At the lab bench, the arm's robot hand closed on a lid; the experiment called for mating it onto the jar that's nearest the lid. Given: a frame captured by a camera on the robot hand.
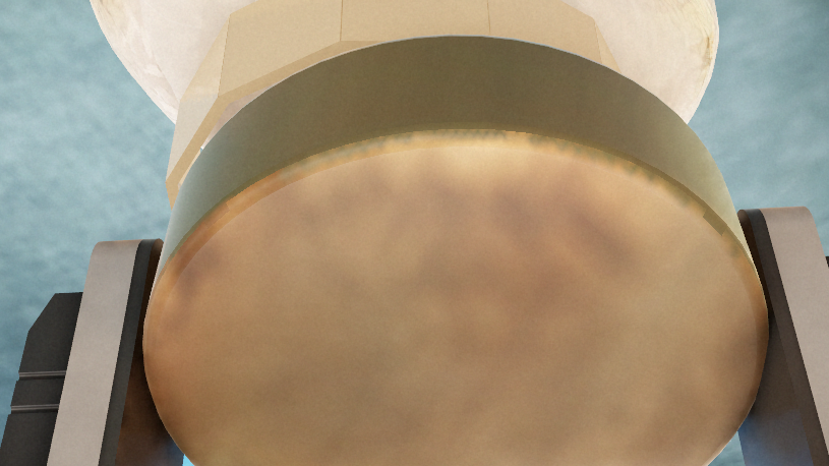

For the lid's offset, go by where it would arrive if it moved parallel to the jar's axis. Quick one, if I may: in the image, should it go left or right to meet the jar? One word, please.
left
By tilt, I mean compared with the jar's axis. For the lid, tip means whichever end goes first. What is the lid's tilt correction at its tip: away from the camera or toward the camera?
The tip needs 9° toward the camera.
